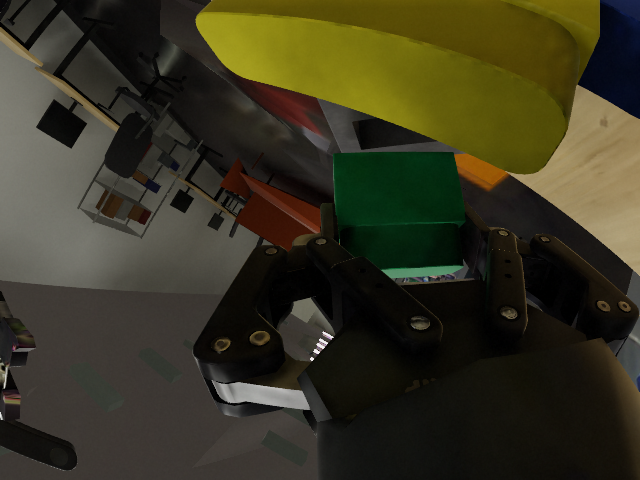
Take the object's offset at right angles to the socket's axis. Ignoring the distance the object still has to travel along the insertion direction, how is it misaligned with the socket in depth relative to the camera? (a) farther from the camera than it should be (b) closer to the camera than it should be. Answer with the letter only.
b
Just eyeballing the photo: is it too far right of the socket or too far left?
It's too far left.
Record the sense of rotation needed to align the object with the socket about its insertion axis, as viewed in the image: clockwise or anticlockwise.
anticlockwise
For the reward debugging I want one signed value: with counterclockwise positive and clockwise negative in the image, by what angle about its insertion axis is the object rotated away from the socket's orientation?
-13°
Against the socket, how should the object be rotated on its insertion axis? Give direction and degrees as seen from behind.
Anticlockwise 13°
